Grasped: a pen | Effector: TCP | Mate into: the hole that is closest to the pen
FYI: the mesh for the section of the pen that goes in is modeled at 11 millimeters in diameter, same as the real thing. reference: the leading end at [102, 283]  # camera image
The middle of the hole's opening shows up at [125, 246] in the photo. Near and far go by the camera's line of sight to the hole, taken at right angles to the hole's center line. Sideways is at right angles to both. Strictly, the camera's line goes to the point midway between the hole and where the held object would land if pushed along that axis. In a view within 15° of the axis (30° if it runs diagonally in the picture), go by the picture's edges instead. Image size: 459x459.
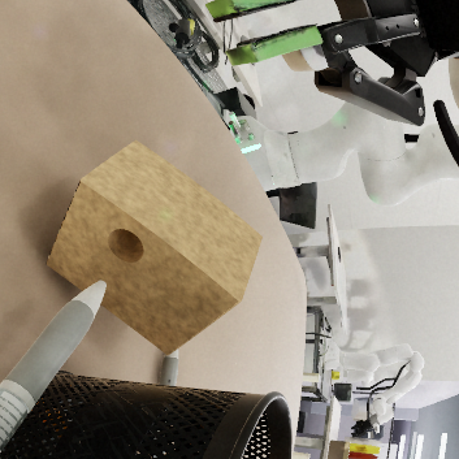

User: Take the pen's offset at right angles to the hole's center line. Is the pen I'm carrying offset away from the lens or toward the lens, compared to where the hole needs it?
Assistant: It's offset away from the lens.
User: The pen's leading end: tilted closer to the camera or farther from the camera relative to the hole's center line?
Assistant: Farther
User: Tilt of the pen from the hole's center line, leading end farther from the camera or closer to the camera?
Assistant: Farther
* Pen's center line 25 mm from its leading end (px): [65, 330]
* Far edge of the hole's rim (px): [116, 256]
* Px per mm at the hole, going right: 2.8
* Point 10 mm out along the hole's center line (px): [112, 261]
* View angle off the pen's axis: 46°
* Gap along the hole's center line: 14.3 mm
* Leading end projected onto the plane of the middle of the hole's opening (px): [121, 260]
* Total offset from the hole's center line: 7.8 mm
